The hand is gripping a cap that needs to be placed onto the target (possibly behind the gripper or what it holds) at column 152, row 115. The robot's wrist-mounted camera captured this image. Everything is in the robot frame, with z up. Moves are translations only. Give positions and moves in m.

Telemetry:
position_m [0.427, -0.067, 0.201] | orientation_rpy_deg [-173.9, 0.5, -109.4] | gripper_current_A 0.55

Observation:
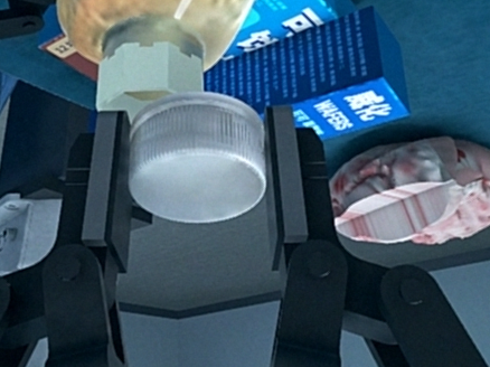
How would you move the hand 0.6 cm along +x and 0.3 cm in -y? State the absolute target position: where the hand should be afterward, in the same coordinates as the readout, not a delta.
[0.433, -0.070, 0.201]
